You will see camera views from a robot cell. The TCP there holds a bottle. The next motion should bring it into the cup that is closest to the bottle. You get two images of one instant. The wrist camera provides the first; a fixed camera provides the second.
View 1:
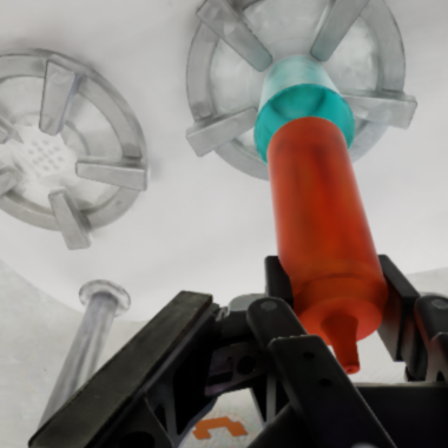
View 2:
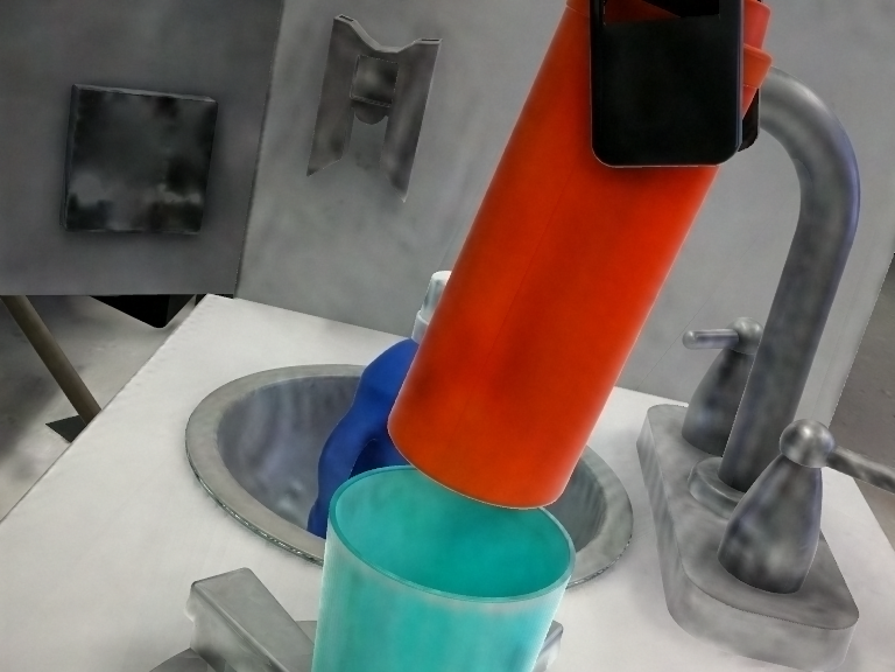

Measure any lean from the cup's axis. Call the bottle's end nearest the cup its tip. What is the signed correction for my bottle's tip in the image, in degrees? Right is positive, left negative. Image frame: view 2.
8.2°
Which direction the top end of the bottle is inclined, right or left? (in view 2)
It is inclined to the right.
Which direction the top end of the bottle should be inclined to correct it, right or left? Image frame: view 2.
It should be inclined to the left.
